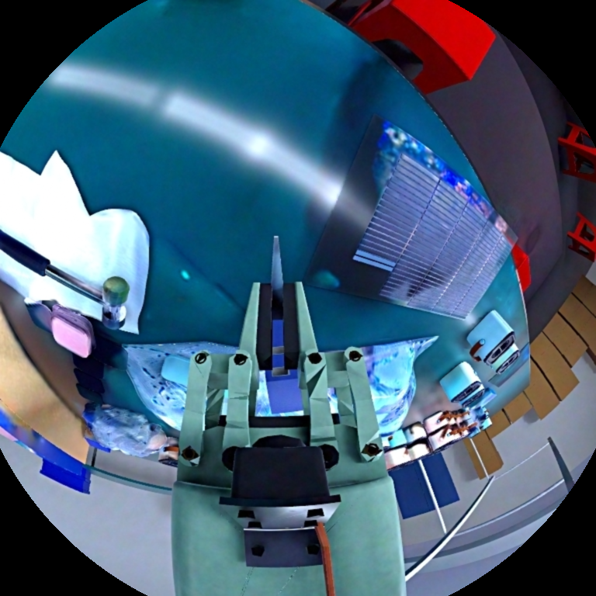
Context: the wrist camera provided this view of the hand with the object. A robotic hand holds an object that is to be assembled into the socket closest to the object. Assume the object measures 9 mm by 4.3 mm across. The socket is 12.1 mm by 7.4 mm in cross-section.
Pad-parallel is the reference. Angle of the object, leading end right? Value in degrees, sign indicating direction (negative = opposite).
+1

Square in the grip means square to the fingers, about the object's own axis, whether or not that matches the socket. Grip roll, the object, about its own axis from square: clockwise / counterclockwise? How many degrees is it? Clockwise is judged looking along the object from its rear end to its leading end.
Unclear from this view: somewhere between 17° clockwise and 12° counterclockwise. I'd look again from closer, or from another side.

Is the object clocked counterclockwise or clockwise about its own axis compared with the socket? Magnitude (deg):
Can't tell exactly from this view: probably between 18° clockwise and 11° counterclockwise. I'd look again from closer, or from another side.

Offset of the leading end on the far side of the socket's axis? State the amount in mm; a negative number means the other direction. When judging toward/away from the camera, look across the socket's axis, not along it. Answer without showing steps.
-1.8

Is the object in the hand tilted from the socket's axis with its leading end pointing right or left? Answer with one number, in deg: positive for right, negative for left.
-1
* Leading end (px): [278, 318]
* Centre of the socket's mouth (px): [277, 350]
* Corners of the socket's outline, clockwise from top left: [270, 347], [284, 346], [285, 353], [270, 354]
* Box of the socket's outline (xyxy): [270, 346, 285, 354]
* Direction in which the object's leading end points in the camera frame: [-0.03, 0.79, 0.61]
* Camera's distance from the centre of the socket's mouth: 19.3 cm
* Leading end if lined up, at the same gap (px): [275, 316]
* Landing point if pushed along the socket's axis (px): [279, 352]
